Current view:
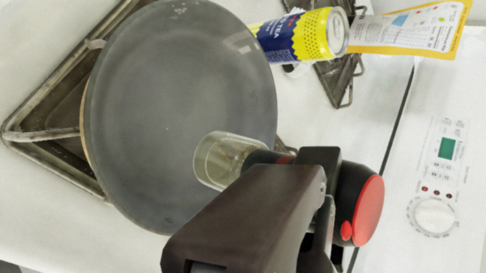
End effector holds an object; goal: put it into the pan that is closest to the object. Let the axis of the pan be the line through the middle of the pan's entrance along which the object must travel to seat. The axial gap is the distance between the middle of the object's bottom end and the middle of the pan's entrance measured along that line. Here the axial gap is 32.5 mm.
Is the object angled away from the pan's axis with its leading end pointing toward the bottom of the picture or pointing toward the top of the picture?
up
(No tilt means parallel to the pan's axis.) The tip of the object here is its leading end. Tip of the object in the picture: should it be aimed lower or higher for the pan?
lower
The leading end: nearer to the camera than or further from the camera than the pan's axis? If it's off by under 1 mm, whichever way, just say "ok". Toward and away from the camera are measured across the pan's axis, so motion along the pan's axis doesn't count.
nearer
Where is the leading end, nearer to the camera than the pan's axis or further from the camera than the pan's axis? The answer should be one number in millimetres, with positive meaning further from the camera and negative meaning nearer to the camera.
-17.9
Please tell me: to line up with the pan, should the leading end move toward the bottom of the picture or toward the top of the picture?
up
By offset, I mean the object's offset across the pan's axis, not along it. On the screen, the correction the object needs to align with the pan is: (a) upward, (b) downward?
(a) upward
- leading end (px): (214, 157)
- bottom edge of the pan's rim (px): (193, 232)
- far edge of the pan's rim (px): (274, 133)
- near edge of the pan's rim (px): (92, 98)
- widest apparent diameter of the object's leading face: 54 px
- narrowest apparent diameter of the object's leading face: 39 px
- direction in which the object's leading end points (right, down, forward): [-0.72, -0.18, 0.67]
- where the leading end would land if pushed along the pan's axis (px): (188, 152)
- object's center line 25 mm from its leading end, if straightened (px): (237, 162)
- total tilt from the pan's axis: 5 deg
